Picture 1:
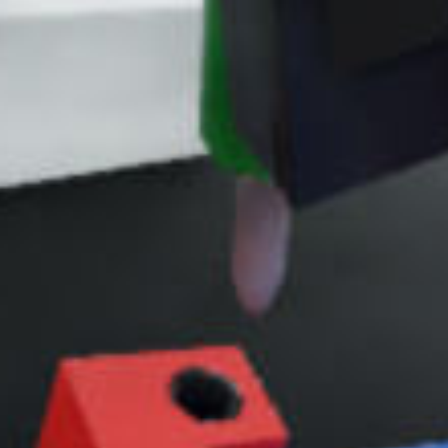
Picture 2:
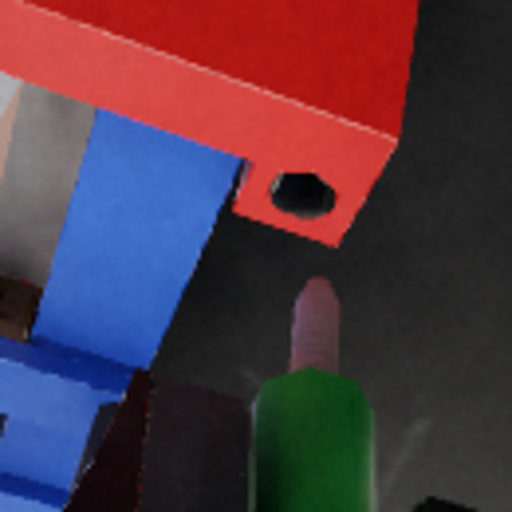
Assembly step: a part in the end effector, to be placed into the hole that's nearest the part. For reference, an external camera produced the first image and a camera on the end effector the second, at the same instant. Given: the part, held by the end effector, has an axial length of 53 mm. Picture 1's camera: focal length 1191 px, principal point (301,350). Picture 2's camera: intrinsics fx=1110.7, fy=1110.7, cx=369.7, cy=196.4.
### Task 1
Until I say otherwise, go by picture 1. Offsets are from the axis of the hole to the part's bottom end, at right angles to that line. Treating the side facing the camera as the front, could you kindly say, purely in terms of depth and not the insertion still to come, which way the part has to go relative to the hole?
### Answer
Toward the front
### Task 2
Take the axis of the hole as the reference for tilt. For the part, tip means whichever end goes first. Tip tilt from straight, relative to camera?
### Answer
7° away from the camera.
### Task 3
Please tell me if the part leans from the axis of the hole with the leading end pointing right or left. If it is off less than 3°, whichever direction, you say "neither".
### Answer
right
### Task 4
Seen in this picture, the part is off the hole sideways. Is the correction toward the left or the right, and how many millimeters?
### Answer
Toward the left, 1.6 mm
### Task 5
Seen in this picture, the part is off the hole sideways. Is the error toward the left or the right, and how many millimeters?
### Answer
Toward the right, 1.6 mm
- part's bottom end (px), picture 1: (254,306)
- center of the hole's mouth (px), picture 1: (206,394)
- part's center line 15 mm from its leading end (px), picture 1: (262,210)
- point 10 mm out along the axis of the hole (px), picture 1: (229,334)
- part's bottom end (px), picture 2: (318,284)
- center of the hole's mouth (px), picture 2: (301,196)
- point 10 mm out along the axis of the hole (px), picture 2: (289,250)
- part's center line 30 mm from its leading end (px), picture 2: (309,445)
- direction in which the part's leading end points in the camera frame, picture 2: [0.00, -0.56, 0.83]
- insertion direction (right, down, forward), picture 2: [0.12, -0.72, 0.69]
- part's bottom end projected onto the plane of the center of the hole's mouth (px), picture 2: (327,239)
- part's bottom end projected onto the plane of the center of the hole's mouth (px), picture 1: (235,355)
